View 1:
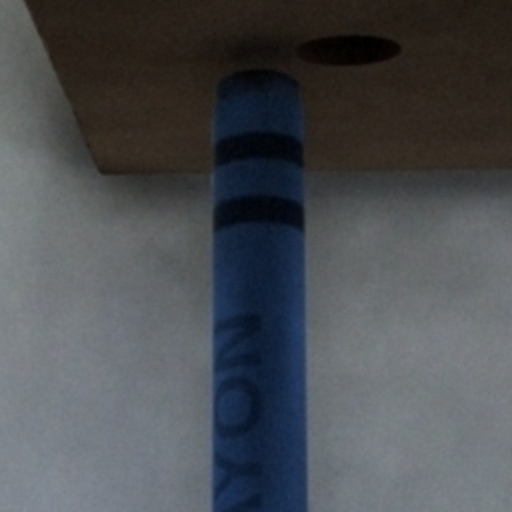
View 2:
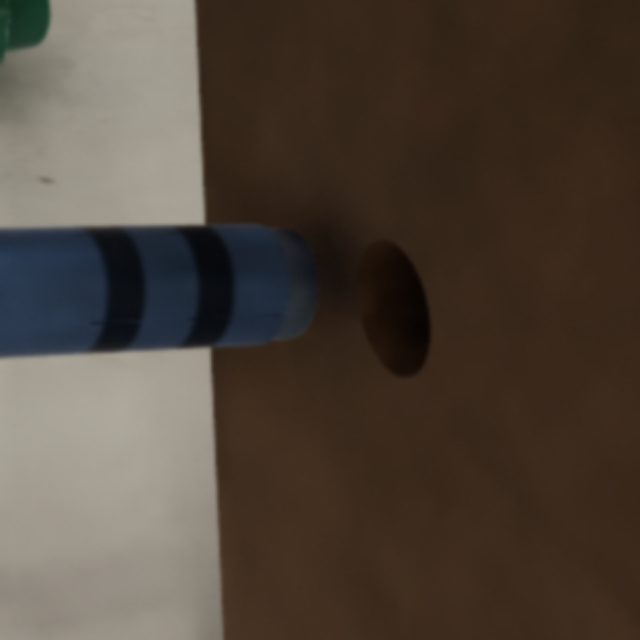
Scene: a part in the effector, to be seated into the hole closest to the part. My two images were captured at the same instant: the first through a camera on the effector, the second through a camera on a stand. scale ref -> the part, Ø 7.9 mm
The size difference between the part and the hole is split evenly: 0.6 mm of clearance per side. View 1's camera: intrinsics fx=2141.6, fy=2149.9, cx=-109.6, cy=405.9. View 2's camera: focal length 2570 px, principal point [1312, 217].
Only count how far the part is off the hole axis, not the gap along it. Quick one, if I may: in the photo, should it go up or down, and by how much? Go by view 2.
Down, 3.0 mm

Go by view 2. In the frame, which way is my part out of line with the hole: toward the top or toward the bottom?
top

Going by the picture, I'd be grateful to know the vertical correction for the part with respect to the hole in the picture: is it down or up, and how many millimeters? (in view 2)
Down, 3.0 mm

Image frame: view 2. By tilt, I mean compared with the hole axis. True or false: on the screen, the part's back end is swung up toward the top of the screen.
True

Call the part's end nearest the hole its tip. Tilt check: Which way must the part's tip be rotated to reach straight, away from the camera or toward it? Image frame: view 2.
The tip must be rotated 5° toward the camera.

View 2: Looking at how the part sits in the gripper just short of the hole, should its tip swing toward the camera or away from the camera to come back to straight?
Its tip should swing 5° toward the camera.

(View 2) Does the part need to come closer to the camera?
Yes.

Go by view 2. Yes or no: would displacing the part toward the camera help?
Yes

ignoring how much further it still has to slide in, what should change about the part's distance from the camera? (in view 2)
make it closer
